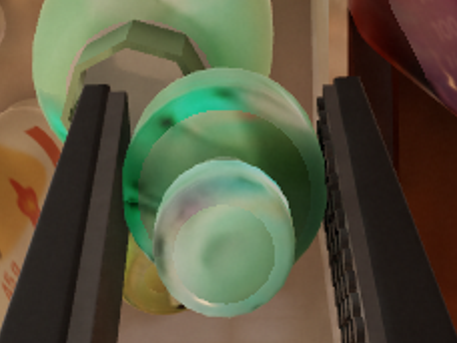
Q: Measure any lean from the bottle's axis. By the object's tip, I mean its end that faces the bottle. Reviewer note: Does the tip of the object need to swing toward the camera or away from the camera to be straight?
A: The tip needs to swing 7° toward the camera.
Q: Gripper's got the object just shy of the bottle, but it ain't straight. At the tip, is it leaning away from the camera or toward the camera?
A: Away
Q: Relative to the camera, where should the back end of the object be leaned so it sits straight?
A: Away from the camera
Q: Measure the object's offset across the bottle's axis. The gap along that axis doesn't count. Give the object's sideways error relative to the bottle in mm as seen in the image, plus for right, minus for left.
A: +18 mm
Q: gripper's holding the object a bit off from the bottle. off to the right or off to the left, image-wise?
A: to the right
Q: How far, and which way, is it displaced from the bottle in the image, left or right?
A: 18 mm right
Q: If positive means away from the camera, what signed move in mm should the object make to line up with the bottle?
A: -1 mm
